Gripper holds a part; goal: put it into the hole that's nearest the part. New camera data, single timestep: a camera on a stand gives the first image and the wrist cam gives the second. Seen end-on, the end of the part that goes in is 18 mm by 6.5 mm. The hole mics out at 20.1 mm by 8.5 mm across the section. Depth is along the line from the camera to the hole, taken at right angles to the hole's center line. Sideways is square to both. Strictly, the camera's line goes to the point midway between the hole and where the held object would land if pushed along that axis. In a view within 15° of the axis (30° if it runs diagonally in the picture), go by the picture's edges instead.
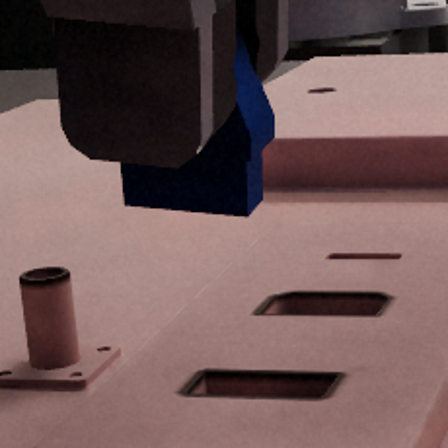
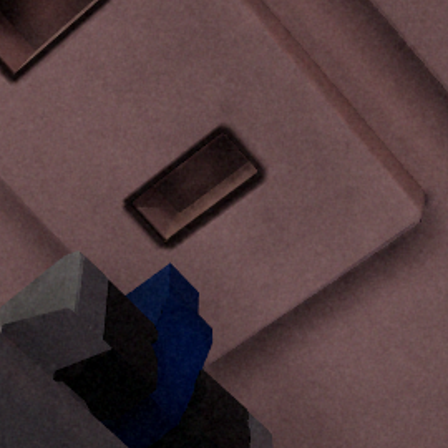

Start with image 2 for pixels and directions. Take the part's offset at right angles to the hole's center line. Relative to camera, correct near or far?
Near
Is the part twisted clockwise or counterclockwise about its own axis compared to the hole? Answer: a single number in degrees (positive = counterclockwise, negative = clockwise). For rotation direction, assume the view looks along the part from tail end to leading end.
-2
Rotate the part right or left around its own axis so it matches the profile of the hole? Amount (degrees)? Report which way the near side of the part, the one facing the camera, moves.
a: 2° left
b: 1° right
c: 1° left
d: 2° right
a
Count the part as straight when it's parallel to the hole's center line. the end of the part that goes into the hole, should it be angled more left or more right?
right
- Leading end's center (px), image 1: [193, 202]
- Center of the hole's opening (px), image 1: [261, 383]
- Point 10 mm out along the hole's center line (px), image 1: [256, 317]
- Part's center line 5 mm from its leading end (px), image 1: [191, 168]
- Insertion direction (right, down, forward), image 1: [0.06, 0.97, 0.25]
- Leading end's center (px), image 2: [137, 311]
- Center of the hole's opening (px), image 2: [193, 188]
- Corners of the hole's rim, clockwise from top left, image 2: [128, 204], [222, 131], [259, 173], [164, 243]
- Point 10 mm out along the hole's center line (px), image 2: [180, 216]
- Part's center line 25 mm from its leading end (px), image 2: [126, 420]
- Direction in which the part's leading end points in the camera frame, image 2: [0.03, -0.46, 0.88]
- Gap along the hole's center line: 27.4 mm
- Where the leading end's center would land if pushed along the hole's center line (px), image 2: [177, 227]
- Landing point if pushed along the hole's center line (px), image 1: [211, 391]
